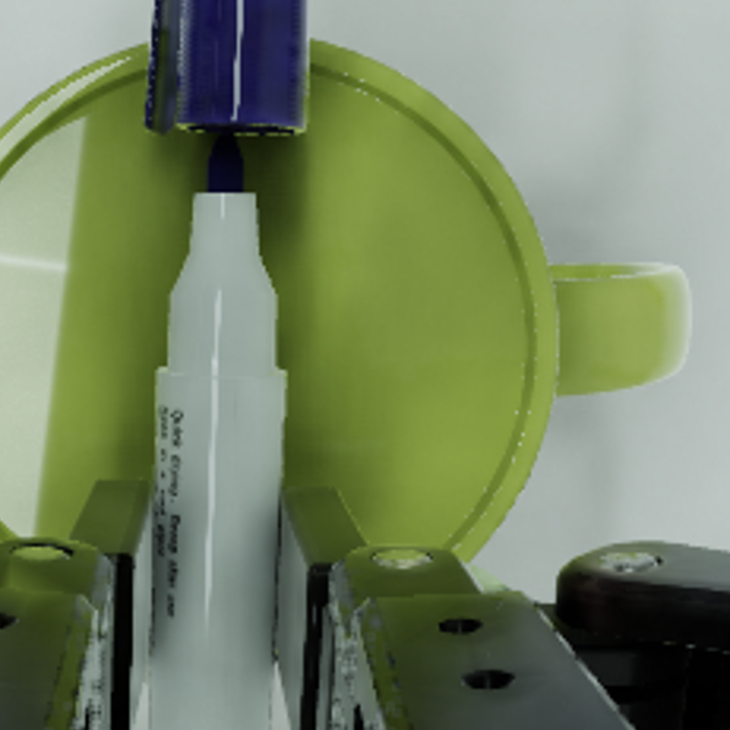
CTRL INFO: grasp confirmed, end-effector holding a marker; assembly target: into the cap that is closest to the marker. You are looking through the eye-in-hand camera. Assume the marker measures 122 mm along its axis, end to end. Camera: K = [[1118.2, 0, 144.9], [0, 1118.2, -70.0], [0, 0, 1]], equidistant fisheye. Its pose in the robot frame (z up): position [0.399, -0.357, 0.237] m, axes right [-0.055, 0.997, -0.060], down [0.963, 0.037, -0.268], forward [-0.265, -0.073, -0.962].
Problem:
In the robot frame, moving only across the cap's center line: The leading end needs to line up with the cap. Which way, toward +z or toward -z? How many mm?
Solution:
Unclear from this view: somewhere between 9.0 mm -z and 9.0 mm +z. I'd look again from closer, or from another side.

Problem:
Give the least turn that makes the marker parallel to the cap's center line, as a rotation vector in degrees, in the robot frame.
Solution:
[0, 1, -2]

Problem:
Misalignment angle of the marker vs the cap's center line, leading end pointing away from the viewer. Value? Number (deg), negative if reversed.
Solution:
1

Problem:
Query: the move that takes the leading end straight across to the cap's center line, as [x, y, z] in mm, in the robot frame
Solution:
[0.0, 1.8, -0.1]

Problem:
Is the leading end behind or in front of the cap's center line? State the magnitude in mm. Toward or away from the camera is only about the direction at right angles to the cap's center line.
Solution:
Can't tell exactly from this view: somewhere between 2.0 mm in front and 16.0 mm behind. I'd look again from closer, or from another side.

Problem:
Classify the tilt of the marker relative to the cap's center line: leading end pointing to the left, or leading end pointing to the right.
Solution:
left

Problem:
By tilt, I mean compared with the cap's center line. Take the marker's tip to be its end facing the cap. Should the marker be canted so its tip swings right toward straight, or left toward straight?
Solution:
Right
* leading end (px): x=226, y=131
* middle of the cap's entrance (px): x=241, y=129
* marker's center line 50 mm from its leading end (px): x=216, y=545
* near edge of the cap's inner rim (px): x=241, y=124
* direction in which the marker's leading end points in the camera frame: [0.03, -0.96, 0.28]
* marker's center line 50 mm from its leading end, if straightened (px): x=203, y=542
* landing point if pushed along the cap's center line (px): x=226, y=128
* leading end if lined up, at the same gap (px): x=241, y=132
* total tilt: 2°
